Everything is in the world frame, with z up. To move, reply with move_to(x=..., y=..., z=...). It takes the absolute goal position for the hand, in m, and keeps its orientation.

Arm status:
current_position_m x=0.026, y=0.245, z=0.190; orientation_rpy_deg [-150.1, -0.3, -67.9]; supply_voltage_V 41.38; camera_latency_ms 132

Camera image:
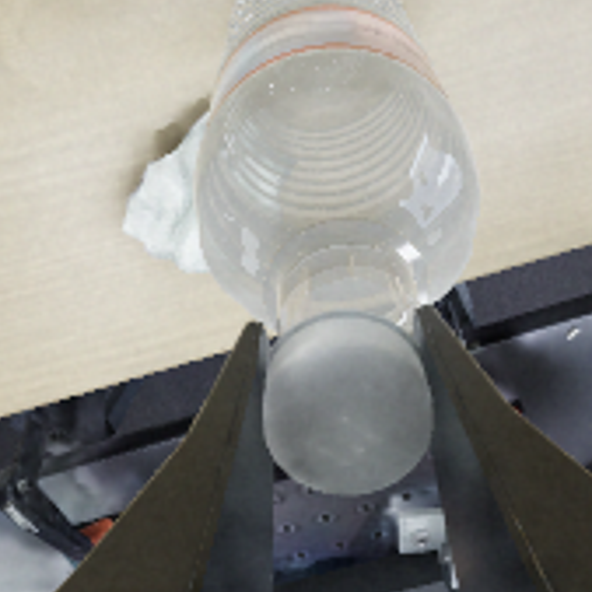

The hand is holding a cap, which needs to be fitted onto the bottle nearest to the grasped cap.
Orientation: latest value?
[-150.1, -0.3, -67.9]
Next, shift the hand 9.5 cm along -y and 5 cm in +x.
move_to(x=0.076, y=0.150, z=0.190)
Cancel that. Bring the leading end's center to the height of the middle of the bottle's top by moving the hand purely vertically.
move_to(x=0.026, y=0.245, z=0.181)
